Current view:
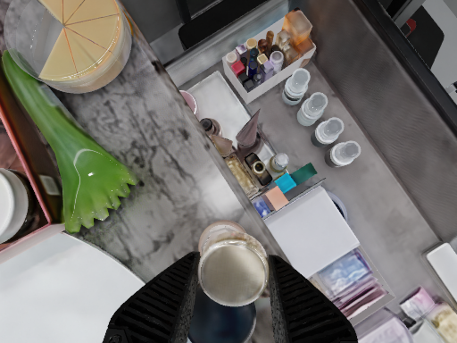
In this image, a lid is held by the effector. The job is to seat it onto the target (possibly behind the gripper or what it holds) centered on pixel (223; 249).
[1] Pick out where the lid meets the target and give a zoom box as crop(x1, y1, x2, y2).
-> crop(170, 210, 300, 340)
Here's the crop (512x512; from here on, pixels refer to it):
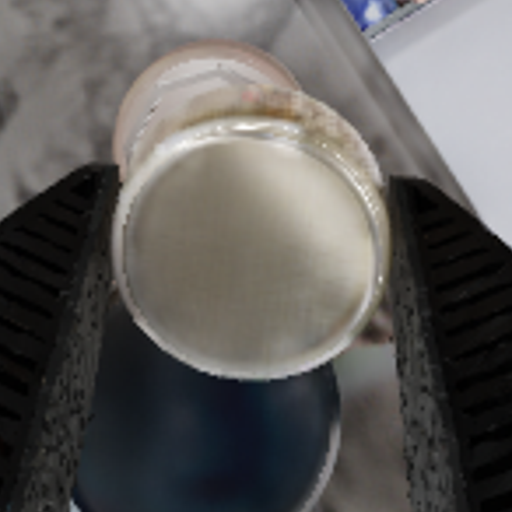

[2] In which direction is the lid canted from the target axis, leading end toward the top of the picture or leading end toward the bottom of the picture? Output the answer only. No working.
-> up

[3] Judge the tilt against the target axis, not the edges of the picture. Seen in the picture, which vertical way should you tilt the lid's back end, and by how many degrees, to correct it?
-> Up, 16°

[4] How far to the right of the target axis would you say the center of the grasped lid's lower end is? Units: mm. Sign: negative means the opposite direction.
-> +7.8

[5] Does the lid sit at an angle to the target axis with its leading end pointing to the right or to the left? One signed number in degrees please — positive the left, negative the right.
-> -1

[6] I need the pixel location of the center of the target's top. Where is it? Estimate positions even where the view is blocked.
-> [209, 156]

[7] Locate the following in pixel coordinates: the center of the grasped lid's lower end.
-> [253, 205]

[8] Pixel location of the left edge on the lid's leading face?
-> [122, 204]

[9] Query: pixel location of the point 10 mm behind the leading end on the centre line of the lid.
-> [251, 242]

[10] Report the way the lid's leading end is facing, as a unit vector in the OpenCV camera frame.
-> [0.04, -0.17, 0.98]

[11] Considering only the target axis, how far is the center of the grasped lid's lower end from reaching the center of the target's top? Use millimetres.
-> Can't tell exactly from nearly end-on: probably 35 to 56 mm. A side view would help.

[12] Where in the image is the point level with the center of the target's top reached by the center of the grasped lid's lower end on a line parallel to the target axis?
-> [257, 160]

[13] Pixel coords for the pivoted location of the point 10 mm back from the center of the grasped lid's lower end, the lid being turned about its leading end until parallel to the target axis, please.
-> [252, 220]

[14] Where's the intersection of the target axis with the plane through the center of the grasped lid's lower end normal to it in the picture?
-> [194, 200]
